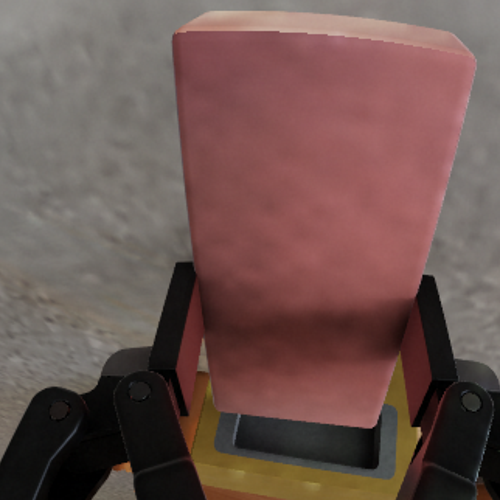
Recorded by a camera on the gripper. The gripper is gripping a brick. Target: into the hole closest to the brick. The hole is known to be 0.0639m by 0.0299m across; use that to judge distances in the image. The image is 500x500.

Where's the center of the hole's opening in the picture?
(309, 428)
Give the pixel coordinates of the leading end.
(297, 394)
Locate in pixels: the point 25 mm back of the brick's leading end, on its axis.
(301, 351)
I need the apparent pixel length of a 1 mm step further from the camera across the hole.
2.0
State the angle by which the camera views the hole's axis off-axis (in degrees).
27
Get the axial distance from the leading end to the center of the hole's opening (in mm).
30.7
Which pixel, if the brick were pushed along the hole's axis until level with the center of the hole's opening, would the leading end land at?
(290, 429)
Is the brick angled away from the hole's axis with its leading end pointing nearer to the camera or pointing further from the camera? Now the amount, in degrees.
6 degrees nearer
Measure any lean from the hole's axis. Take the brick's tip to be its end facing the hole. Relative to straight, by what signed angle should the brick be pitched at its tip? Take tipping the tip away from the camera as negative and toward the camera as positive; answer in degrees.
-6°
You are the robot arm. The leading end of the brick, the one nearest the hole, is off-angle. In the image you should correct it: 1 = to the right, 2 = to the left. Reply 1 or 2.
2
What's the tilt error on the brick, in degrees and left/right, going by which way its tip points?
5° right
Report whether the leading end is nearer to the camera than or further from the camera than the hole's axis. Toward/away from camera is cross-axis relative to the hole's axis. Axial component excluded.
nearer
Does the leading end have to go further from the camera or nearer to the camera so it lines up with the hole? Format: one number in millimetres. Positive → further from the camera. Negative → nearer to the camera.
3.0
